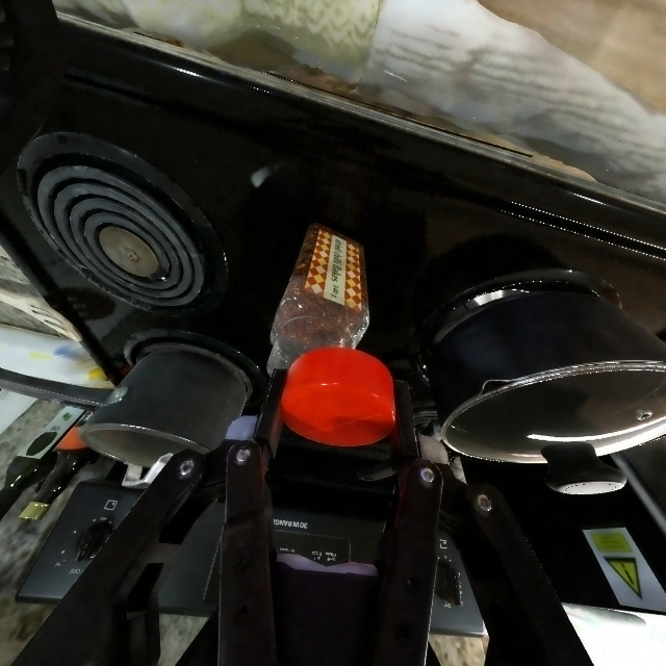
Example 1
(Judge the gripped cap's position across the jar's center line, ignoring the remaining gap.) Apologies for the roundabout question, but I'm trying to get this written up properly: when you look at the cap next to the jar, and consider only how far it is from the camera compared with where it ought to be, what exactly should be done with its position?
Move it farther from the camera
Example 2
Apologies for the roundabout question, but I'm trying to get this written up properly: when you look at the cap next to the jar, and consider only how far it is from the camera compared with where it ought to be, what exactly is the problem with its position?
It's too close to the camera
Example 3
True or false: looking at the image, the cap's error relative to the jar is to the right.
True
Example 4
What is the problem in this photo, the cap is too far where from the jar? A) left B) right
B
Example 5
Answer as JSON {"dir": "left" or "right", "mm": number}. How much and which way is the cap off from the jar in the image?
{"dir": "right", "mm": 17.0}
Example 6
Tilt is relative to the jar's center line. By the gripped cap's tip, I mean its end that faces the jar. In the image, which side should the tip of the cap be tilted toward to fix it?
Left
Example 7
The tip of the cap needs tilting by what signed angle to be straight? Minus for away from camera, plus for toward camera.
+4°
